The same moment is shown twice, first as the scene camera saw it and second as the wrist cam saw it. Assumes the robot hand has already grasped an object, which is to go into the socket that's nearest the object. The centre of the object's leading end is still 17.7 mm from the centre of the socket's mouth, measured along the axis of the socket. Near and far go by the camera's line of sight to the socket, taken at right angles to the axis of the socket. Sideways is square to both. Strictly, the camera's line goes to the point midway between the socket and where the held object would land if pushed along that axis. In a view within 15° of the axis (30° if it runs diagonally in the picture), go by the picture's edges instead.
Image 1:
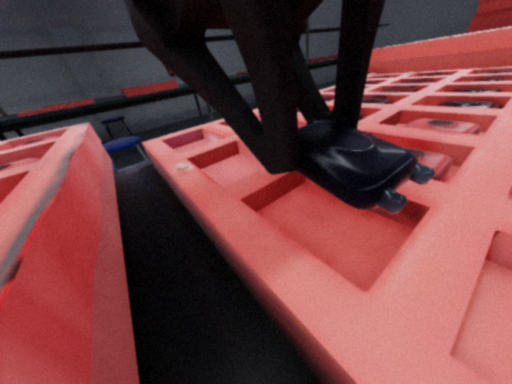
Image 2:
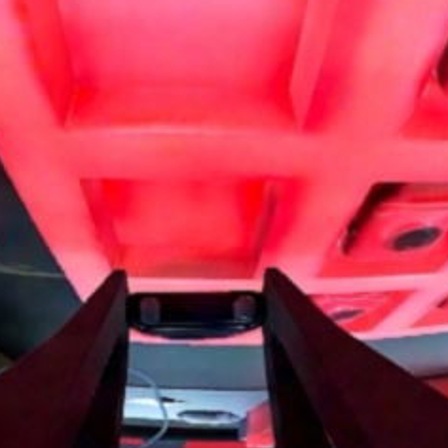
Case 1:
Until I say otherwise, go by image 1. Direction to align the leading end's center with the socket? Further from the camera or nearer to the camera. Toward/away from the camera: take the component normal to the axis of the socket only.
nearer

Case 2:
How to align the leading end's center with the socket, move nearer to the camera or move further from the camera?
nearer

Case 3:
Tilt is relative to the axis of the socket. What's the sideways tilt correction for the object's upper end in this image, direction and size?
Left, 12.1°

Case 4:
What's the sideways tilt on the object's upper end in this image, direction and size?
Right, 12.1°

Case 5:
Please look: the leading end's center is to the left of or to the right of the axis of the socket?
right

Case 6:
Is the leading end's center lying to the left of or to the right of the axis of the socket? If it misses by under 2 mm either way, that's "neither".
right

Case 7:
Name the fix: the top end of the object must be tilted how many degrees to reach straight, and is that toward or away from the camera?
5.0 degrees away from the camera
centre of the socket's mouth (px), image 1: (323, 203)
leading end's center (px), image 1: (337, 164)
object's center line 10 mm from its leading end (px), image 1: (347, 140)
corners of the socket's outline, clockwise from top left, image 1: (238, 200), (304, 164), (432, 207), (365, 295)
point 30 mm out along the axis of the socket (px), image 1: (328, 135)
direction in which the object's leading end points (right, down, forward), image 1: [-0.03, 0.73, 0.68]
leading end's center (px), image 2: (194, 300)
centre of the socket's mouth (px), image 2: (182, 238)
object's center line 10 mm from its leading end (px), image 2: (195, 337)
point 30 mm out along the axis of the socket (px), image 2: (178, 341)
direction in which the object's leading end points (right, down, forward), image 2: [0.00, -0.92, 0.38]
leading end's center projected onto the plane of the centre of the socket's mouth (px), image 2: (196, 242)
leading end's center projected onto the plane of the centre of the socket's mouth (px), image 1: (333, 201)
